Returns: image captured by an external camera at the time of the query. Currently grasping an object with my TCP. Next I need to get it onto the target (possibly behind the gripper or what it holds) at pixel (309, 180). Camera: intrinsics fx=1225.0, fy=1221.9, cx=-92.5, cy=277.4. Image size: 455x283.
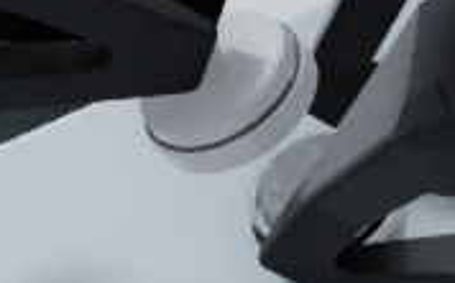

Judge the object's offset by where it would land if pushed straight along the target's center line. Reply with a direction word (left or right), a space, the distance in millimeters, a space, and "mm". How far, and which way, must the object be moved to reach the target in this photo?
right 2 mm
